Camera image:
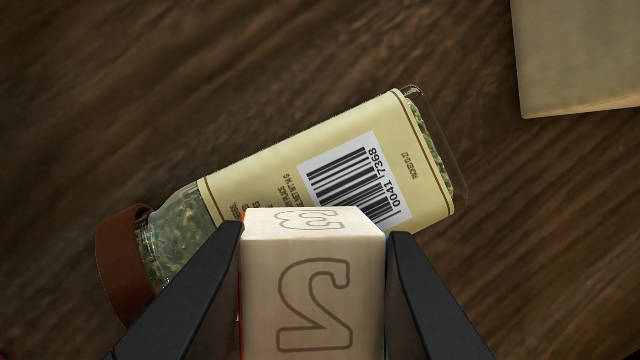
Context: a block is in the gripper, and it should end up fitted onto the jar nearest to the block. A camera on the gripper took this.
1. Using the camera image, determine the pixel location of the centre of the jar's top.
(304, 209)
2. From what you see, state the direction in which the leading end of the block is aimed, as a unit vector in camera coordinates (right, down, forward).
[-0.11, -0.13, 0.99]
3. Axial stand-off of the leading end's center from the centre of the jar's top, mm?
Unclear from nearly end-on: probably 2 to 15 mm. A look from the side would settle it.
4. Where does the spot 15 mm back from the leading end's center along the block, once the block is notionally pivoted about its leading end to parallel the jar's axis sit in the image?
(306, 271)
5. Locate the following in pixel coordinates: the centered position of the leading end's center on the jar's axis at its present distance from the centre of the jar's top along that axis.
(304, 210)
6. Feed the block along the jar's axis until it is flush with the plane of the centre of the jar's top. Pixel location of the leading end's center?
(302, 256)
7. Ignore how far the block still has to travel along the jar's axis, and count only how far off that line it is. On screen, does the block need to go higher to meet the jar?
Yes
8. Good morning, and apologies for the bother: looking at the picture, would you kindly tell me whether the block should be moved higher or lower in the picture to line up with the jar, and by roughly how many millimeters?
Higher, by 13.5 mm
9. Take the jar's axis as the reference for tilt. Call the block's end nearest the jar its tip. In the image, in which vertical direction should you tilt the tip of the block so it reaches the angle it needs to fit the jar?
Down
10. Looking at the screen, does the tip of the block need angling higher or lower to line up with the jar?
Lower
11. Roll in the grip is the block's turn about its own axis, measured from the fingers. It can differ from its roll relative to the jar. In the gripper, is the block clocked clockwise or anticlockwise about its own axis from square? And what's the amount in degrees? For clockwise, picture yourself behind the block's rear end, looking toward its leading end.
4 degrees anticlockwise
